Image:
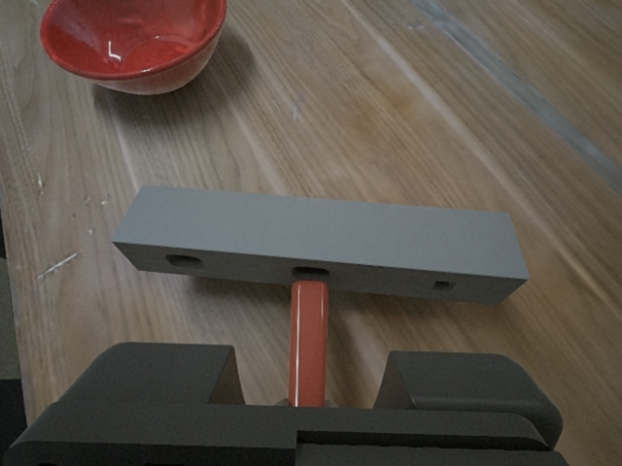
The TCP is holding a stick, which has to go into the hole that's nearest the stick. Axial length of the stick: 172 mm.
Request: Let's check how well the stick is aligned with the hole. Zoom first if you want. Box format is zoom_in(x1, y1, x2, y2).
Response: zoom_in(210, 210, 420, 420)
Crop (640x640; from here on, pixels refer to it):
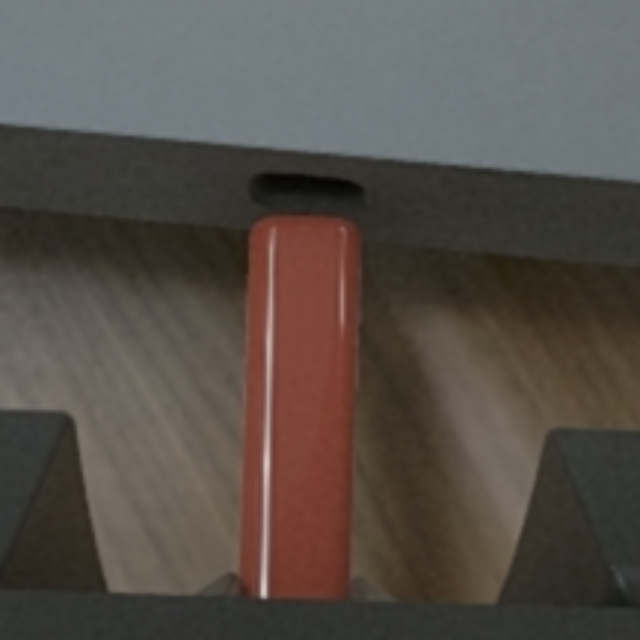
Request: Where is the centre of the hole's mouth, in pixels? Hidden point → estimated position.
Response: (307, 194)
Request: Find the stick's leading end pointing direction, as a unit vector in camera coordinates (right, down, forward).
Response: [0.03, -0.82, 0.58]
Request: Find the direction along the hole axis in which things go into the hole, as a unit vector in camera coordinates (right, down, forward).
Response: [0.11, -0.81, 0.58]
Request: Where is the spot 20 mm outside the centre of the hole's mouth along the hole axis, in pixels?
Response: (294, 297)
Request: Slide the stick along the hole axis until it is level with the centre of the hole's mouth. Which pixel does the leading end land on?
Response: (308, 205)
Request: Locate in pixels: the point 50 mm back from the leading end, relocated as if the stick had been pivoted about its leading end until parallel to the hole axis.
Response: (269, 514)
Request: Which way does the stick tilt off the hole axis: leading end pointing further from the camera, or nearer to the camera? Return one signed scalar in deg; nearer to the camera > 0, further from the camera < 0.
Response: 0
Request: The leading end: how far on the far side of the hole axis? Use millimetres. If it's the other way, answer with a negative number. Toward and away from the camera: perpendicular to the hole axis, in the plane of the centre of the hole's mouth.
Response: 4.1
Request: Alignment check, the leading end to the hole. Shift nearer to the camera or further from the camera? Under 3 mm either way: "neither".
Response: Nearer
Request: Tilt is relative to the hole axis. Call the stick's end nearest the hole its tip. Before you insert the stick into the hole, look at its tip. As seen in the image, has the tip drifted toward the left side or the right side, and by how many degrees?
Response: The left side, 5 degrees
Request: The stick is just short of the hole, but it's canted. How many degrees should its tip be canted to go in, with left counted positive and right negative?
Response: -5°
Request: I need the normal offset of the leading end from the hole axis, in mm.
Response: 4.1 mm
